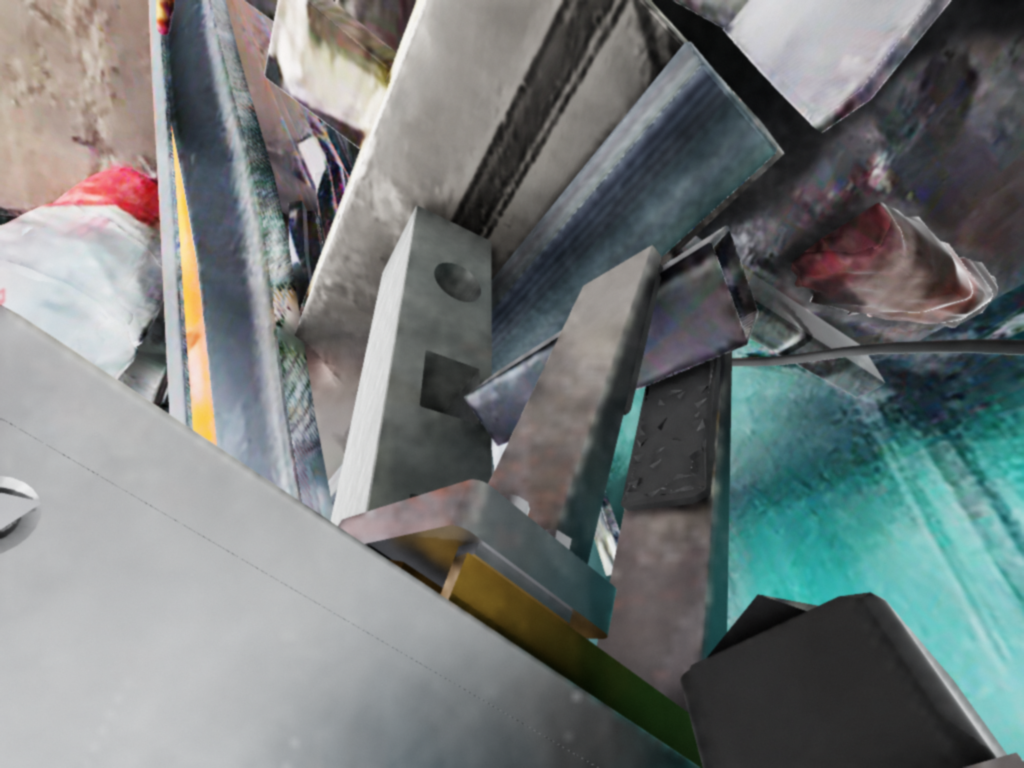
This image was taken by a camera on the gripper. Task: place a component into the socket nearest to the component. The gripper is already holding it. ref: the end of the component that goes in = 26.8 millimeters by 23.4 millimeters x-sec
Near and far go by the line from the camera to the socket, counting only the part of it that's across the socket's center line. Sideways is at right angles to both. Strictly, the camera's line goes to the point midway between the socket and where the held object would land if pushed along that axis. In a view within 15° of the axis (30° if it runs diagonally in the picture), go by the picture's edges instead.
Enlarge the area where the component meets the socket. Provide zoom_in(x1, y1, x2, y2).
zoom_in(390, 160, 810, 580)
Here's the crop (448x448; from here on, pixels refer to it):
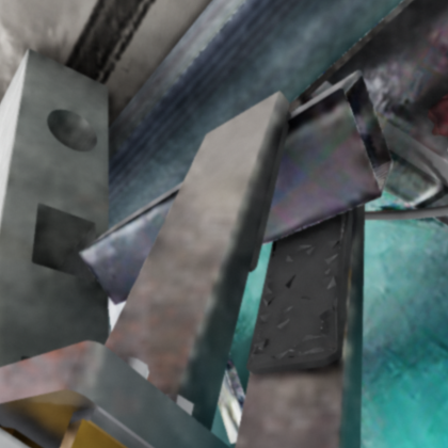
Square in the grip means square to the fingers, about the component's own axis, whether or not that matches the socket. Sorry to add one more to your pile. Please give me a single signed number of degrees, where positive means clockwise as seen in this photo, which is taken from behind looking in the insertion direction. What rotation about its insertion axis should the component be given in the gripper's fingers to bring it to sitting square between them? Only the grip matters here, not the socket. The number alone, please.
-21
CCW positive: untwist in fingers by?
+21°
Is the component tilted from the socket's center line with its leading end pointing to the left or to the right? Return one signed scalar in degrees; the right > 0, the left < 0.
-14
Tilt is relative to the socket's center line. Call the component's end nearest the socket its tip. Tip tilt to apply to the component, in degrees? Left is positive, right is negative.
-14°
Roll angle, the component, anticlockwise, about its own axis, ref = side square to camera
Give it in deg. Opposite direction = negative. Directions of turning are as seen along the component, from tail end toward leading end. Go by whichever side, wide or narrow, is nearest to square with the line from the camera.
9
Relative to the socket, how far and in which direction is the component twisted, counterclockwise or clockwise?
It's twisted 39° clockwise.
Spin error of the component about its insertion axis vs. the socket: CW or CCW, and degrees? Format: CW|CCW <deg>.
CW 39
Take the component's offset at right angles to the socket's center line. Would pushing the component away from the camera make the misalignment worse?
No
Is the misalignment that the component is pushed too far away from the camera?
No
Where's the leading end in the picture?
[115, 262]
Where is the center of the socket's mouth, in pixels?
[65, 241]
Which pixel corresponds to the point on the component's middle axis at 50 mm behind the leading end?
[231, 202]
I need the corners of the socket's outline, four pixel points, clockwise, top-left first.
[38, 202], [95, 223], [94, 281], [31, 262]
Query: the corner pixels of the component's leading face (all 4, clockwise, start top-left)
[77, 253], [118, 222], [150, 271], [112, 307]
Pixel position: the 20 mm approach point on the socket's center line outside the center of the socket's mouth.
[91, 209]
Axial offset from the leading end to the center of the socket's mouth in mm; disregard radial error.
11.2 mm
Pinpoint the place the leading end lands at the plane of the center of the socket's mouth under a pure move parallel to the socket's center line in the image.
[100, 278]
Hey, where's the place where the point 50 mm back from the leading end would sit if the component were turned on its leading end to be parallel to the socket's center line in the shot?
[203, 172]
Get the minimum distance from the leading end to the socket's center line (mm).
18.5 mm
